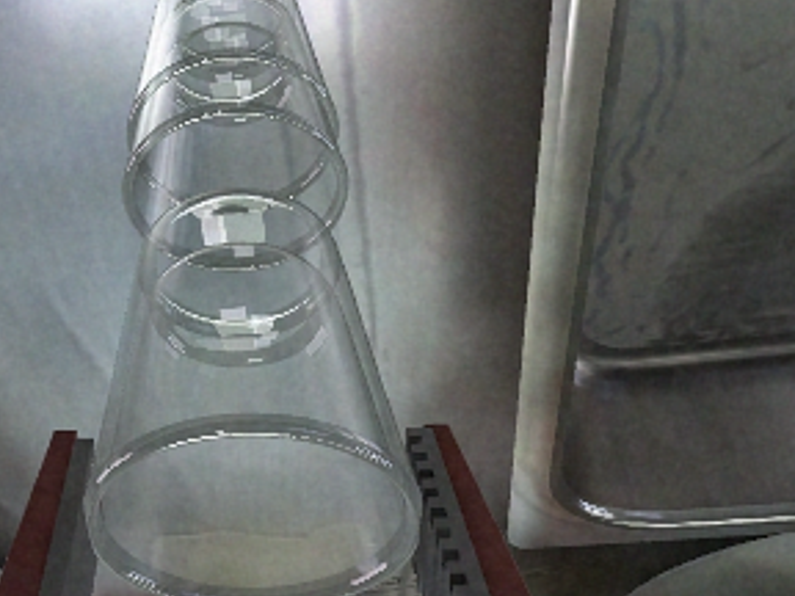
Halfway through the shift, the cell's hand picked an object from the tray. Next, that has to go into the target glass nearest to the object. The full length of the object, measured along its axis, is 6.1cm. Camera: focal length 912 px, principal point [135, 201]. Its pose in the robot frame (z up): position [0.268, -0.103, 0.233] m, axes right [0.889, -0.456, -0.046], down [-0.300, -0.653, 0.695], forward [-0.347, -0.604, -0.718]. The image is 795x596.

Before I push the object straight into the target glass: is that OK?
Not yet. Tilt the object's tail end 5° away from the camera, pivoting on its leading end. Shift the object 7.9 mm away from the camera. Then guide it straight in.

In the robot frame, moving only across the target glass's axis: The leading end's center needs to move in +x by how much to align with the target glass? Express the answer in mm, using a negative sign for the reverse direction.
-2.8

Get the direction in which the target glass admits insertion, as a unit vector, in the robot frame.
[0.00, 0.00, -1.00]

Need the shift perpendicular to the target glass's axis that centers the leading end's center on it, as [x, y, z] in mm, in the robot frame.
[-2.8, -7.4, 0.0]

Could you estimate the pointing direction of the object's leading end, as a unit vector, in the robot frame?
[-0.03, -0.07, -1.00]

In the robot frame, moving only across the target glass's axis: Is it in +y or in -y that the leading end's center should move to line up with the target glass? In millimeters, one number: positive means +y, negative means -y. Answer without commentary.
-7.4
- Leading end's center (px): [237, 260]
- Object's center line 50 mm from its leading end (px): [249, 474]
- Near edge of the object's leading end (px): [233, 184]
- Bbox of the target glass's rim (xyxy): [131, 117, 340, 267]
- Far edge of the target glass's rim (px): [237, 268]
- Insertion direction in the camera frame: [0.05, -0.69, 0.72]
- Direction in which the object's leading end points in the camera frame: [0.05, -0.64, 0.77]

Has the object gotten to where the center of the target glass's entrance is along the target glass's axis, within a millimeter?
No
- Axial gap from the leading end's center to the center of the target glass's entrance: 26.5 mm
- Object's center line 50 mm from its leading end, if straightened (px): [247, 487]
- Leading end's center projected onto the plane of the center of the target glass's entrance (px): [233, 173]
